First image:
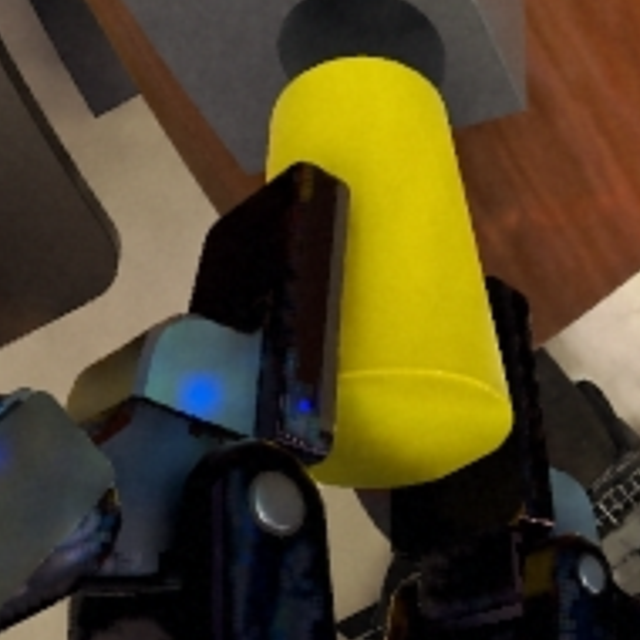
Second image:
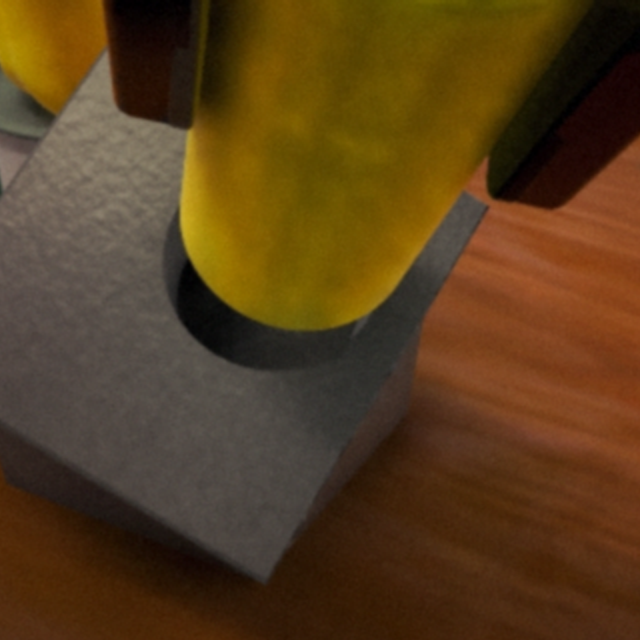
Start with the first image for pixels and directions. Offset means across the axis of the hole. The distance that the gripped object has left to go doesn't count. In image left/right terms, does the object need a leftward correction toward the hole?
Yes
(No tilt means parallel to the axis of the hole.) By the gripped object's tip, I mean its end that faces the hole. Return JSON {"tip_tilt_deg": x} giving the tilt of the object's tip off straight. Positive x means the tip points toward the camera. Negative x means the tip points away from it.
{"tip_tilt_deg": -7}
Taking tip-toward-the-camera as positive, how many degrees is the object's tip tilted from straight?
-7 degrees
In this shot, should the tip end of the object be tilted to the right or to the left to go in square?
It should be tilted to the right.
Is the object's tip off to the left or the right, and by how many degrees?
The left, 10°
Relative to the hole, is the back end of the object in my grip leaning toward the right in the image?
Yes
